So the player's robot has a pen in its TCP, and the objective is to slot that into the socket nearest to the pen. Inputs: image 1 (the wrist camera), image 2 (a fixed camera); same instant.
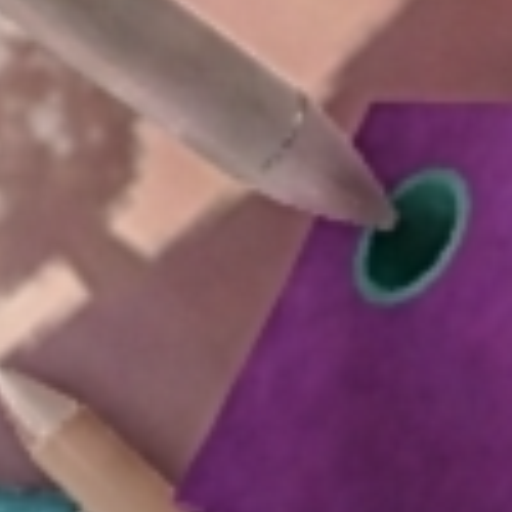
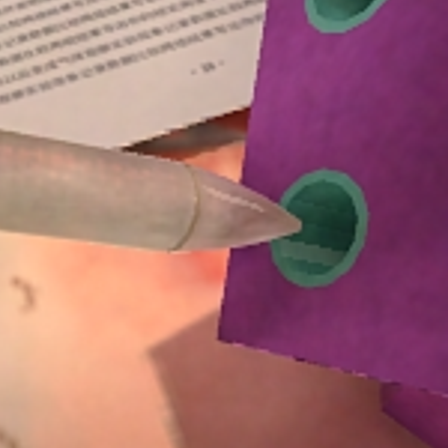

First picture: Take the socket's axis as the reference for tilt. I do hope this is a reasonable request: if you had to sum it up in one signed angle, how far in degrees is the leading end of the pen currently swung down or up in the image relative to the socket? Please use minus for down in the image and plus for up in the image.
-2°
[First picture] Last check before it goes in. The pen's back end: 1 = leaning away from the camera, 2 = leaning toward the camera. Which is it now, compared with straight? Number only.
1
